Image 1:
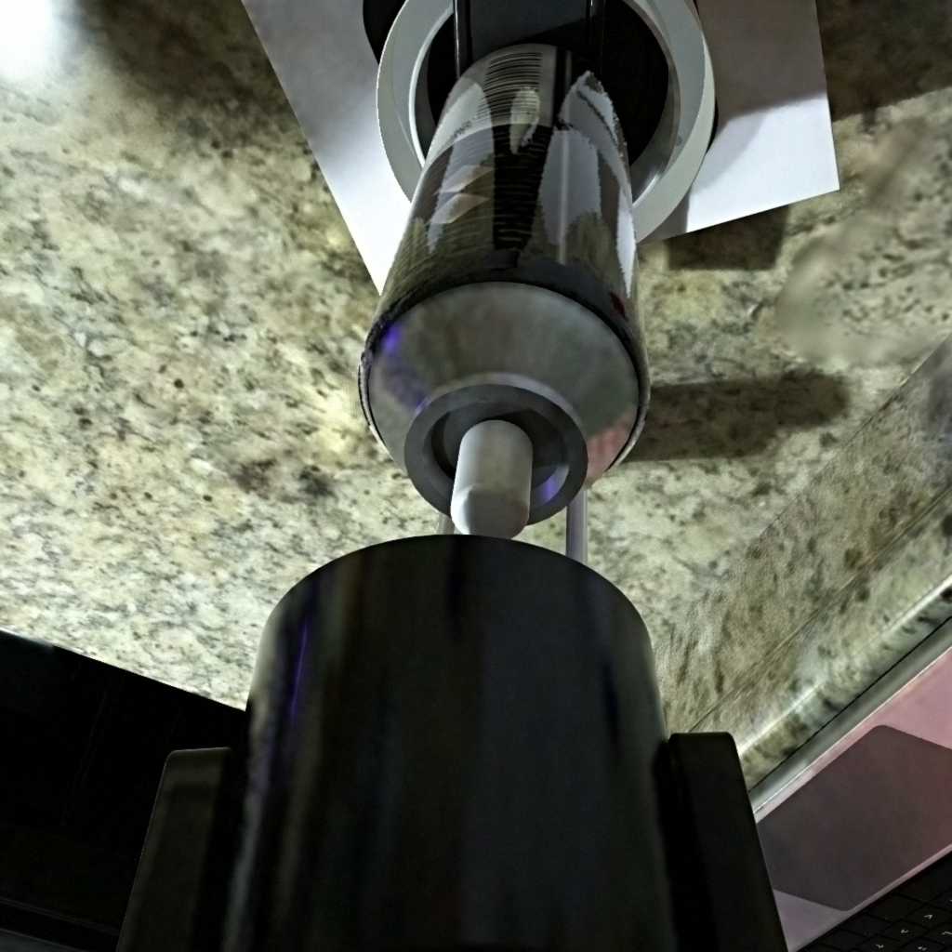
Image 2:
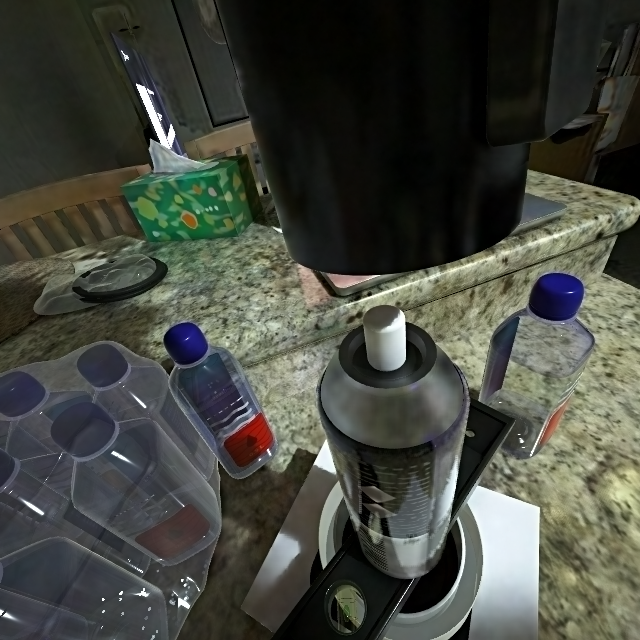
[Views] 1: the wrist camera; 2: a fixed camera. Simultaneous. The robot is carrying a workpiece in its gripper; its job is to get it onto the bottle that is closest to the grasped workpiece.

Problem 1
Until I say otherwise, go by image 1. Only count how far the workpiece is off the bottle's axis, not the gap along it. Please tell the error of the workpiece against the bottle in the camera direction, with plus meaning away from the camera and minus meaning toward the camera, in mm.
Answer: +3.5 mm
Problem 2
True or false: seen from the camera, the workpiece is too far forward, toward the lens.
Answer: False
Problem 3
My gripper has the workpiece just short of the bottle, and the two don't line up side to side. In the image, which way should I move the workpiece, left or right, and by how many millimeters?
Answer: Right, 1.8 mm
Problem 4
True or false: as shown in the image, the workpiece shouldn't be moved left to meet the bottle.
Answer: True
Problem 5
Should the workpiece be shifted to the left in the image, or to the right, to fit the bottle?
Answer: It should be shifted to the right.
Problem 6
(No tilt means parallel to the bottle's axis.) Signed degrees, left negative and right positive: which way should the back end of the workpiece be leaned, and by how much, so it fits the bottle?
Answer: -5°
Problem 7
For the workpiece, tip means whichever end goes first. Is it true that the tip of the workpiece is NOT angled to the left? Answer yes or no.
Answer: no
